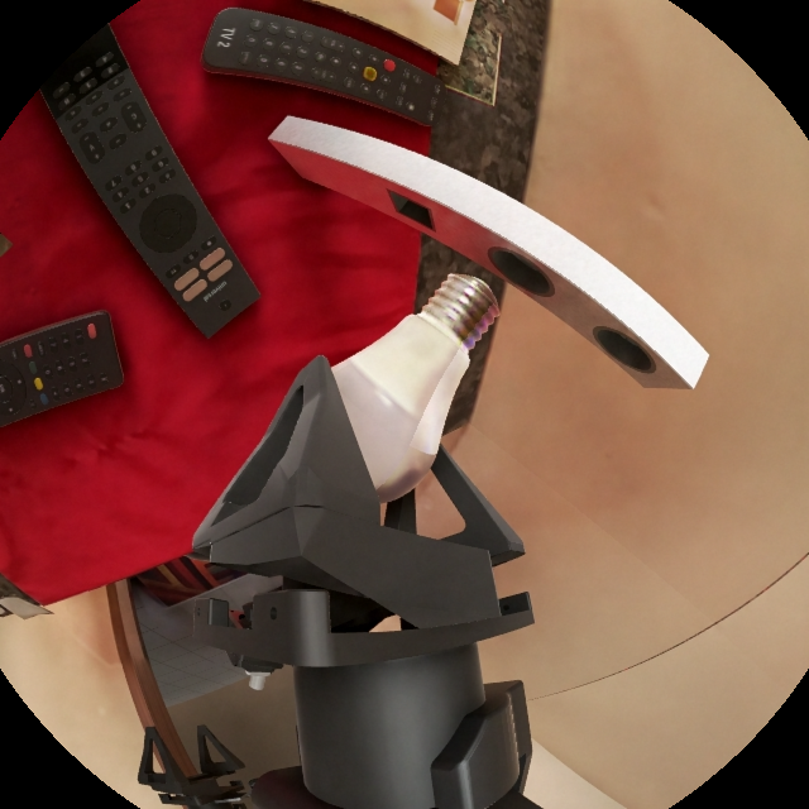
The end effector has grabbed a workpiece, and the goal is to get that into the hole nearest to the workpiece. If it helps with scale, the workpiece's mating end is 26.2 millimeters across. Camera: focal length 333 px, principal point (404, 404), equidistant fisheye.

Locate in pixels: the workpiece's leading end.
(482, 284)
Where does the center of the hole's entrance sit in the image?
(520, 272)
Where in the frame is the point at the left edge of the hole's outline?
(492, 253)
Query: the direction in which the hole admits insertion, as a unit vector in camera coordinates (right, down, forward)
[0.56, -0.82, -0.15]
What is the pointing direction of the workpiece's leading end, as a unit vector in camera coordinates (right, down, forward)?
[0.61, -0.78, -0.14]
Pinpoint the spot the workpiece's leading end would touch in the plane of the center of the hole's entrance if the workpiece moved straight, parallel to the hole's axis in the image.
(501, 257)
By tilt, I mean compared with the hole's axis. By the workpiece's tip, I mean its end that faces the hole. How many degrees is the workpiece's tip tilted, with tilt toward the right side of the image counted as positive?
4°
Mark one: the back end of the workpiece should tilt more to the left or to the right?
right
